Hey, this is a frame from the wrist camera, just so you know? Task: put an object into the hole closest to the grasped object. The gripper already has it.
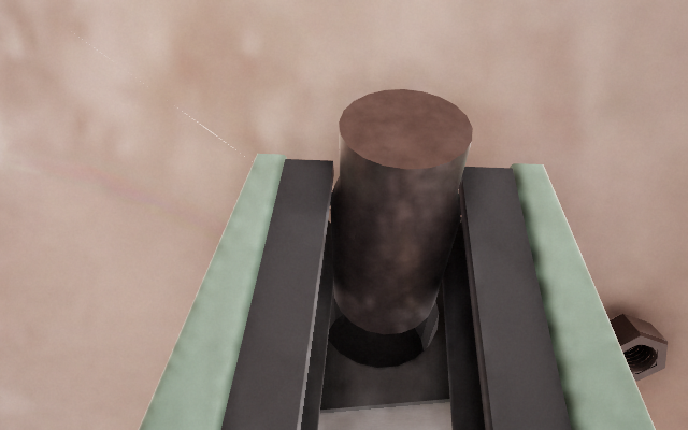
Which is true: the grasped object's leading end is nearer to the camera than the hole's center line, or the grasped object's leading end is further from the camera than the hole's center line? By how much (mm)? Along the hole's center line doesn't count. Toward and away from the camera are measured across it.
3 mm further
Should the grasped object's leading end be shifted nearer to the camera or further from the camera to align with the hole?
Nearer
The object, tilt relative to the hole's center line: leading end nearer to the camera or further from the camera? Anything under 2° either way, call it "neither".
neither
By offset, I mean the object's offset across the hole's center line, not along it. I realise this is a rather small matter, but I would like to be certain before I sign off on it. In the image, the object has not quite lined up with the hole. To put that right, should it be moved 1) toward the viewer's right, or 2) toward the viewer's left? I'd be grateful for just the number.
2
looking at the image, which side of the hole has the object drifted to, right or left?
right
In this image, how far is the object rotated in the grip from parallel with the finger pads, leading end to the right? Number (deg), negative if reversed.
-1
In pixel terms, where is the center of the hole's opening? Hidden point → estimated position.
(378, 308)
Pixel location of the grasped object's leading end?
(384, 286)
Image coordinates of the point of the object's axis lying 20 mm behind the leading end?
(393, 218)
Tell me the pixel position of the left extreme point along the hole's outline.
(319, 299)
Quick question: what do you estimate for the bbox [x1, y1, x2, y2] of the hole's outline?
[318, 259, 438, 367]
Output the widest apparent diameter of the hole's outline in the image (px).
121
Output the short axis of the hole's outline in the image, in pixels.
107
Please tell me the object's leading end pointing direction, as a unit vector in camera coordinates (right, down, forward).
[0.00, 0.67, 0.74]
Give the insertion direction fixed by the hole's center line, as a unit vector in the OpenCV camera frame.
[0.00, 0.66, 0.75]
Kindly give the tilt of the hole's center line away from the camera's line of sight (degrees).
29
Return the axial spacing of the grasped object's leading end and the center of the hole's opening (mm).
3
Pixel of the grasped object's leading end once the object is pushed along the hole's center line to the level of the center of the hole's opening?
(383, 294)
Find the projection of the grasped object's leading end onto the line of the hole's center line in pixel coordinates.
(379, 300)
